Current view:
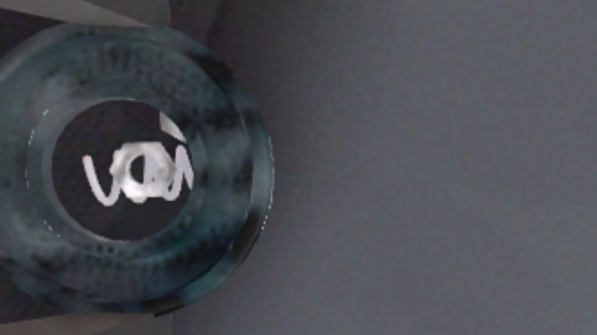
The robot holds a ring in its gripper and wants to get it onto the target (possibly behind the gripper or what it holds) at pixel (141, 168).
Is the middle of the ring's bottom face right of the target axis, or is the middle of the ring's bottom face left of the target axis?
left

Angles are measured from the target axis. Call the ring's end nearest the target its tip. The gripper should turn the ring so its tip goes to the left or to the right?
So the tip goes to the left.

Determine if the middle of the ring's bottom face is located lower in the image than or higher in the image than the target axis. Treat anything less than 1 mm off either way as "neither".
neither

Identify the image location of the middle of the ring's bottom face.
(125, 170)

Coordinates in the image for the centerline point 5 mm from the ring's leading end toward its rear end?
(118, 170)

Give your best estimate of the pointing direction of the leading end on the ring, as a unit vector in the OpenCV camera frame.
[-0.14, -0.08, 0.99]

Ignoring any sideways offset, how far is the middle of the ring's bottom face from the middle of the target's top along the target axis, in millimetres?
Hard to tell from nearly end-on: probably 0 to 15 mm. A look from the side would help.

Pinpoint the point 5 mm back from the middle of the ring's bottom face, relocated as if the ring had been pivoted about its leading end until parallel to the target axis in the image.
(120, 170)

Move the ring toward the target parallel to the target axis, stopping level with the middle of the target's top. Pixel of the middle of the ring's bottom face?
(129, 170)

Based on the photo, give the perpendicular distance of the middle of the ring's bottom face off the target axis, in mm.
1.8 mm
